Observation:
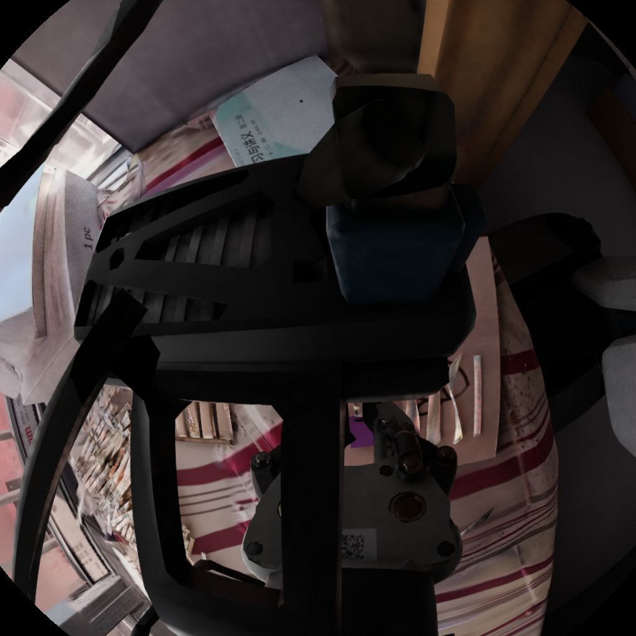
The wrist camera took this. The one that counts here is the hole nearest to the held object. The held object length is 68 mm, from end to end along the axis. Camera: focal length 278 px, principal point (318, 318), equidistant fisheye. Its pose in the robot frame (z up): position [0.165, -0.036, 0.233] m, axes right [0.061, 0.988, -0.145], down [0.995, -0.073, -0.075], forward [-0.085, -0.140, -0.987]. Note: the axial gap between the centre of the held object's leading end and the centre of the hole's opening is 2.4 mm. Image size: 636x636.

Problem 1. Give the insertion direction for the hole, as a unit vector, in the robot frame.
[0.93, 0.00, -0.37]

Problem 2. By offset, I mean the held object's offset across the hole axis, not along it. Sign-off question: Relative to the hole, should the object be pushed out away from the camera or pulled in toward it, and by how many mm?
In toward the camera, 3 mm

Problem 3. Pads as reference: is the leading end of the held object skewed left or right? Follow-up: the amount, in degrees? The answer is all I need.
1 deg left

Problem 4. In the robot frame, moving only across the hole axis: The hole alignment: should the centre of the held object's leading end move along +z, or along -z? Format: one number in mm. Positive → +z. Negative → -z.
2

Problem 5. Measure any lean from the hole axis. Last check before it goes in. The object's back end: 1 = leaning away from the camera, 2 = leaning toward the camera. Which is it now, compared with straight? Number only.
2

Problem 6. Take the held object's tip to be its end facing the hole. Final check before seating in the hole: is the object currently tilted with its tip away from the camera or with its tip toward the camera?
It is tilted with its tip 23° away from the camera.

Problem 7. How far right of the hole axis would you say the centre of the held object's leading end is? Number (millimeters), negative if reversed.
0

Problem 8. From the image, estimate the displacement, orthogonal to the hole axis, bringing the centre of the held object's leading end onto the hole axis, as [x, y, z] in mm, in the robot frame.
[1.0, 0.2, 2.5]

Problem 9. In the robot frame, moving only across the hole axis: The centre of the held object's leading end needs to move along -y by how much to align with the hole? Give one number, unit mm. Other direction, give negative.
0

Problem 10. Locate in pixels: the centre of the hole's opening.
(360, 420)

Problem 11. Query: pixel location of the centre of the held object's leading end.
(360, 415)

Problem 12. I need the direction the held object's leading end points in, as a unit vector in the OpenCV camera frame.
[0.15, 0.75, 0.64]

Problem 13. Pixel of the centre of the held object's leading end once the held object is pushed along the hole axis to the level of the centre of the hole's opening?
(360, 417)
